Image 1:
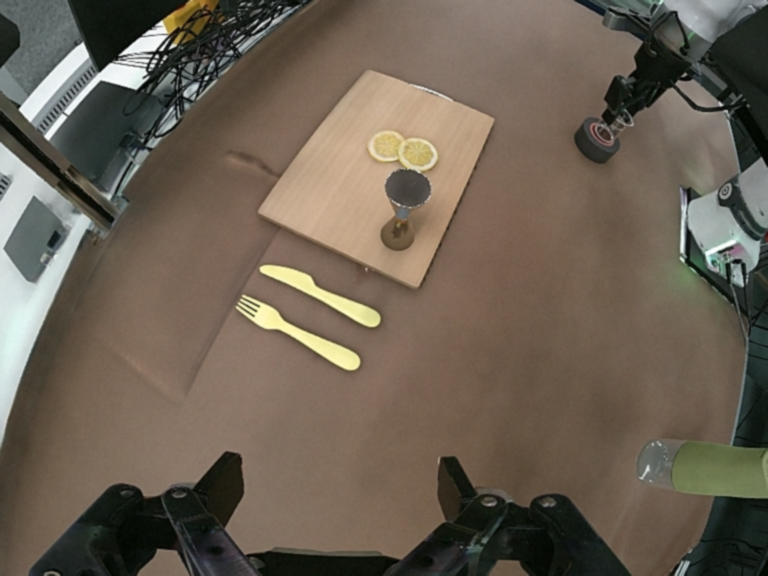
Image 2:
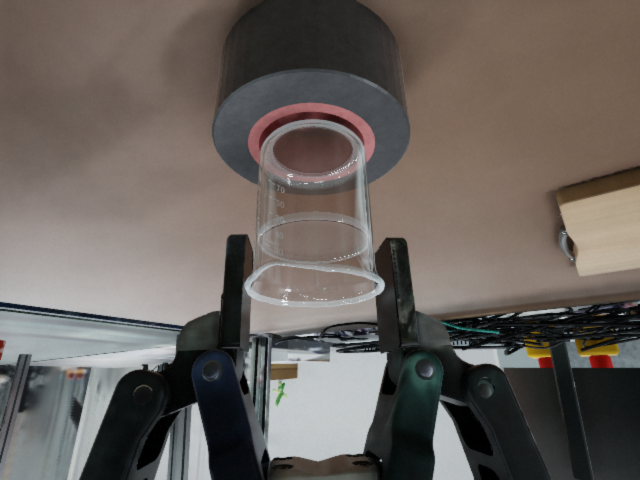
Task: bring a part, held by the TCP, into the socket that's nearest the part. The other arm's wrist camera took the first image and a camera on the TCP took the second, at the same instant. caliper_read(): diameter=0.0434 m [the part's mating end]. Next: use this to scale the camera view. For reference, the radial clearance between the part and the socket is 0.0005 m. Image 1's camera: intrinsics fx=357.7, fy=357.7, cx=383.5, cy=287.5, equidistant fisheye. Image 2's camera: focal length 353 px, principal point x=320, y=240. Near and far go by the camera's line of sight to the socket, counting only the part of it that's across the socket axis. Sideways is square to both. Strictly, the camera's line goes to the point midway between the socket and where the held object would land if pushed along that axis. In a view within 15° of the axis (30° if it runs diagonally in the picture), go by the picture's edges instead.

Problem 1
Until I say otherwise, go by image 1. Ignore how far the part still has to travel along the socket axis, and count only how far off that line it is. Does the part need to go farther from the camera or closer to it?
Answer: Farther from the camera, by 1.2 mm.

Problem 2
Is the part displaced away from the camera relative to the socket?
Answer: No
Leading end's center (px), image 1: x=603, y=134
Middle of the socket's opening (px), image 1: x=602, y=134
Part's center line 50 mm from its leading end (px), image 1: x=618, y=117
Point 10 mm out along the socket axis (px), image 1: x=605, y=130
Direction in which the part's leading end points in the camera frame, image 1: [-0.06, 0.26, 0.96]
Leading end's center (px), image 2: x=313, y=150
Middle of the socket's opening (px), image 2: x=311, y=148
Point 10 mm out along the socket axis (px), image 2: x=311, y=168
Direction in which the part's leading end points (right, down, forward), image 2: [-0.02, -0.92, 0.40]
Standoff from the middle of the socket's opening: 2.3 mm
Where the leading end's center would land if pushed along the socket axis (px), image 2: x=313, y=146
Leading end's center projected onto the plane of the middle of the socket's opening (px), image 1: x=602, y=134

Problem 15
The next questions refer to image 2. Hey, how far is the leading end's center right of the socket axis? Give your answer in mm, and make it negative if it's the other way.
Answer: 0.5
